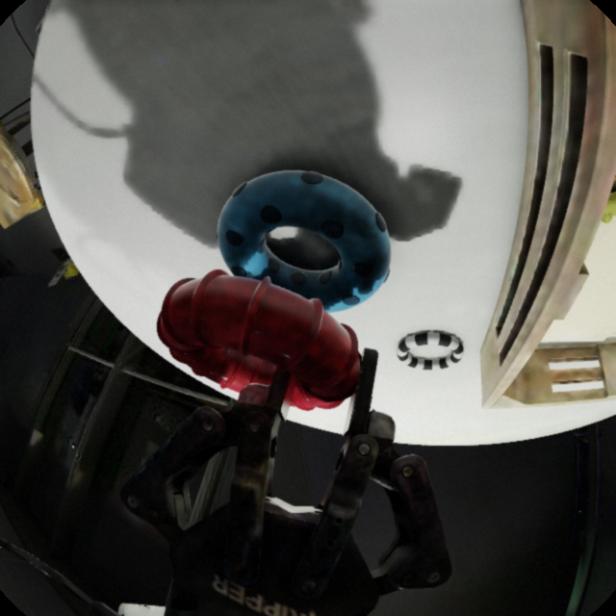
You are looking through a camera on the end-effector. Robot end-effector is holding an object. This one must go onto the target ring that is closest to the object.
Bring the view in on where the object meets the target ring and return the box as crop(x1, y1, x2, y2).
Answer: crop(110, 150, 460, 500)
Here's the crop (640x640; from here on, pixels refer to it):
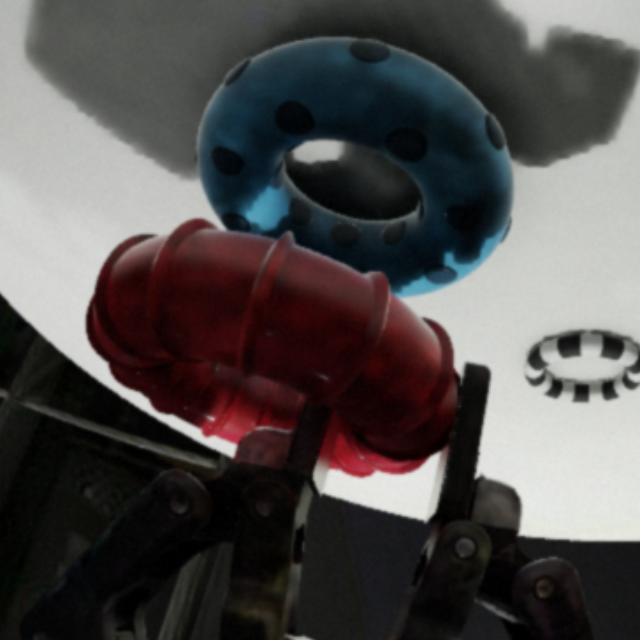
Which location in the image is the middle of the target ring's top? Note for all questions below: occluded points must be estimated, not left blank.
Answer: [337, 223]
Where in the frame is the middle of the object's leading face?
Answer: [286, 323]
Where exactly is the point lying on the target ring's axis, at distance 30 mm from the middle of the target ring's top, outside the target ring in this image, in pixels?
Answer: [308, 311]
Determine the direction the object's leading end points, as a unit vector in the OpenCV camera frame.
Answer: [0.24, -0.81, 0.54]
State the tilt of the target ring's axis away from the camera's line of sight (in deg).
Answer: 51
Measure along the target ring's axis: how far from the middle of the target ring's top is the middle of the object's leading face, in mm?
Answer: 31.0 mm
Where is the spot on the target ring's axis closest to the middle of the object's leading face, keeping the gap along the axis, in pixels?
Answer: [307, 314]
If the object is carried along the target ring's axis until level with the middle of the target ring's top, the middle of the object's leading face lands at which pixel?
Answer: [317, 235]
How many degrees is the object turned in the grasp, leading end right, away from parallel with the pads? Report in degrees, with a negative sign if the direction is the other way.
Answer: 0
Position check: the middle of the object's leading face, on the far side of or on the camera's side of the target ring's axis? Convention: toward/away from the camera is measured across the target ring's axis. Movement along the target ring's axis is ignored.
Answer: Far side
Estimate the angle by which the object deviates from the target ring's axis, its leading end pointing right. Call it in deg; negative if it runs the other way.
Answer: 1
